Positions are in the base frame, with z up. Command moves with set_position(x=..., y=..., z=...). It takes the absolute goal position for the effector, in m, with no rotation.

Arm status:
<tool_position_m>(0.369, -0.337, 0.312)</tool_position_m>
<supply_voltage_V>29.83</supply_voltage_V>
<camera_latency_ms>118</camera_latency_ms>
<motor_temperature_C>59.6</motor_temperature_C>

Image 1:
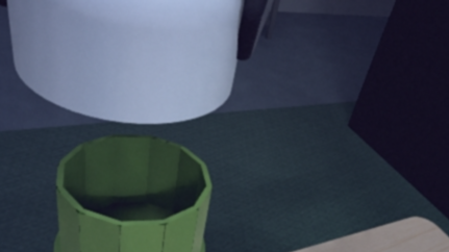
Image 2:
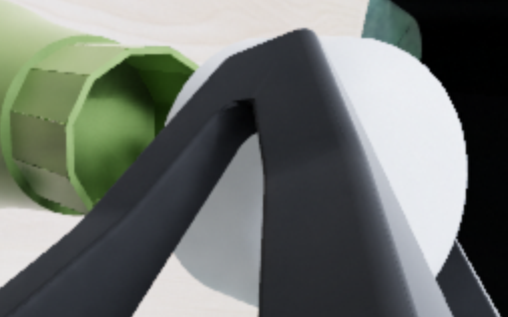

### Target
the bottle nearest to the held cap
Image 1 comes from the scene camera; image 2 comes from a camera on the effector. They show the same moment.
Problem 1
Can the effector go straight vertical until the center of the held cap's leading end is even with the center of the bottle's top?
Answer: set_position(x=0.369, y=-0.337, z=0.282)
